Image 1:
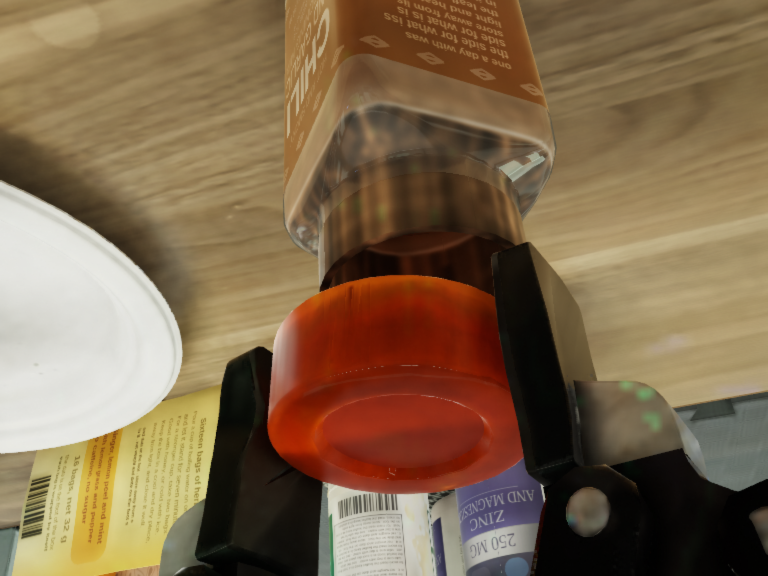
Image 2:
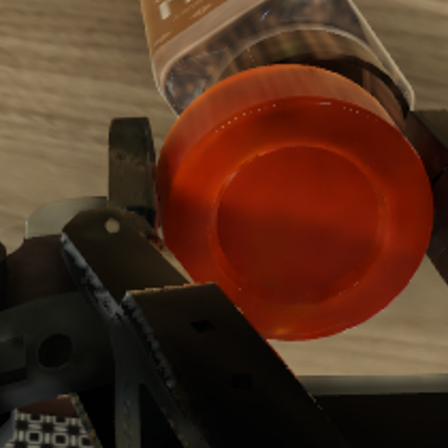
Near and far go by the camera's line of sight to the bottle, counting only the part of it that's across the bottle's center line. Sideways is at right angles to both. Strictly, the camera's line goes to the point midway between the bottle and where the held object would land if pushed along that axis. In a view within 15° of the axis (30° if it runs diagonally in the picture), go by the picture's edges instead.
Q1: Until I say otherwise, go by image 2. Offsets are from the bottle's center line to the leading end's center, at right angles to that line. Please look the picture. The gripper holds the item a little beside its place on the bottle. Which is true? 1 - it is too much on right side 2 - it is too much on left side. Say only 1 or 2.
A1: 2

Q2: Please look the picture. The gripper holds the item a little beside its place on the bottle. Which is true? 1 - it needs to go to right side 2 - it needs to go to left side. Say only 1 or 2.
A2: 1

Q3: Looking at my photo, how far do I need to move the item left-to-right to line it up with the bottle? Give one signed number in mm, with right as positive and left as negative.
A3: +8.1 mm

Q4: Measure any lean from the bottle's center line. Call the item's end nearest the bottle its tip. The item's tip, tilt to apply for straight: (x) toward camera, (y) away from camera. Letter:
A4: x
